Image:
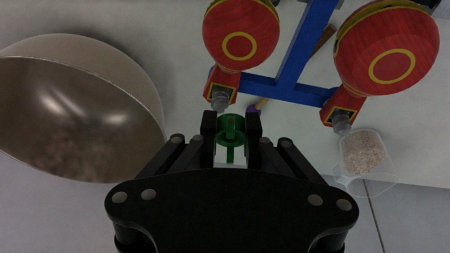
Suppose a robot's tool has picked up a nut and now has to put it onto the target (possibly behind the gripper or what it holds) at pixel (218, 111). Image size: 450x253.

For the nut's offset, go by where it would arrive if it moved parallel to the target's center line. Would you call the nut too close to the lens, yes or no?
Yes
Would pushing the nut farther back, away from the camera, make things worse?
No
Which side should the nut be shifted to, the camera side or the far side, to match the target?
The far side, 6.4 mm.
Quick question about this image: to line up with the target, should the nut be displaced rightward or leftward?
It should be displaced leftward.
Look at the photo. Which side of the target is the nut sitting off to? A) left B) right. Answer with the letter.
B
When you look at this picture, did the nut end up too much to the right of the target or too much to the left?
right
